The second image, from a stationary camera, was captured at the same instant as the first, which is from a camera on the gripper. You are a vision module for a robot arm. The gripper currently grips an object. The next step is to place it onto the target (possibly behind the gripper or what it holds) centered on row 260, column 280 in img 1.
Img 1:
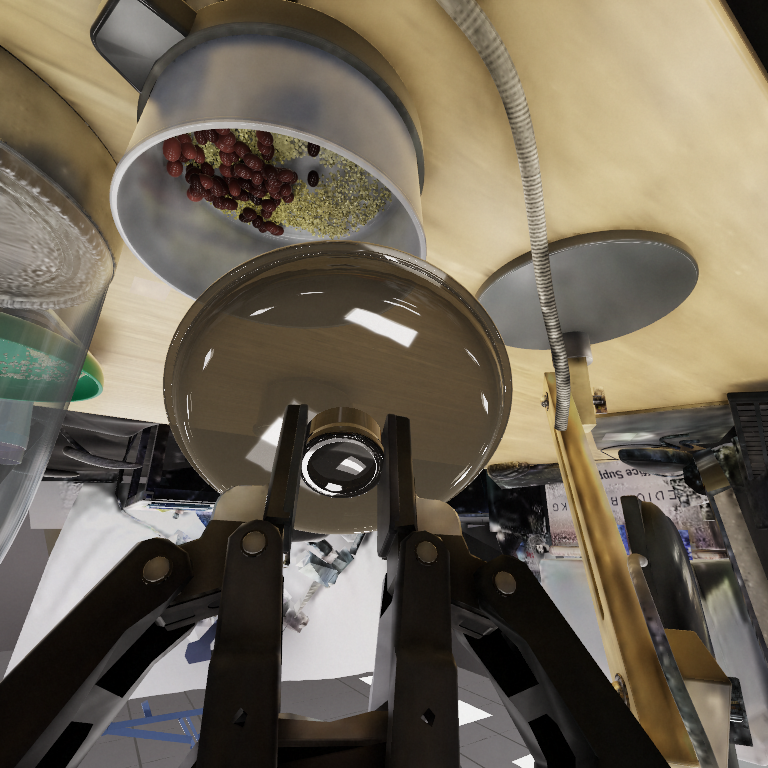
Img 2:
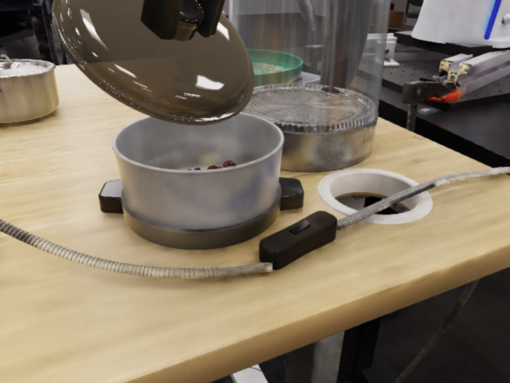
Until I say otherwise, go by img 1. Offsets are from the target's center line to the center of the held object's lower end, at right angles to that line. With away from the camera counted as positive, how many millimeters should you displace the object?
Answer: 8.6 mm

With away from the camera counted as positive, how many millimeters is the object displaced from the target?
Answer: -8.6 mm

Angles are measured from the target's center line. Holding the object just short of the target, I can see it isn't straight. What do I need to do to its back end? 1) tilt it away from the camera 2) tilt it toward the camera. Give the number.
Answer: 1

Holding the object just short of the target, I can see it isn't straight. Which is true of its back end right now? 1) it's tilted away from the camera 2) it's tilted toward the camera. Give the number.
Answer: 2

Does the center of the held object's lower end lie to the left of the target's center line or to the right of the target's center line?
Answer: right

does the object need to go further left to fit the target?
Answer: yes
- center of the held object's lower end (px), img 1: x=343, y=413
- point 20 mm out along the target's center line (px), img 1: x=275, y=300
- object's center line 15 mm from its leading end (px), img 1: x=343, y=439
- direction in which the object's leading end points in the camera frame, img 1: [-0.07, -0.51, 0.86]
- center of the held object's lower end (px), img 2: x=164, y=43
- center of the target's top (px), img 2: x=199, y=134
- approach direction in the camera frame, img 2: [-0.01, 0.88, 0.48]
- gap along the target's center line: 68.0 mm
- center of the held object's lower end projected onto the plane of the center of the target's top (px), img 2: x=174, y=149
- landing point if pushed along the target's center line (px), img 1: x=352, y=257
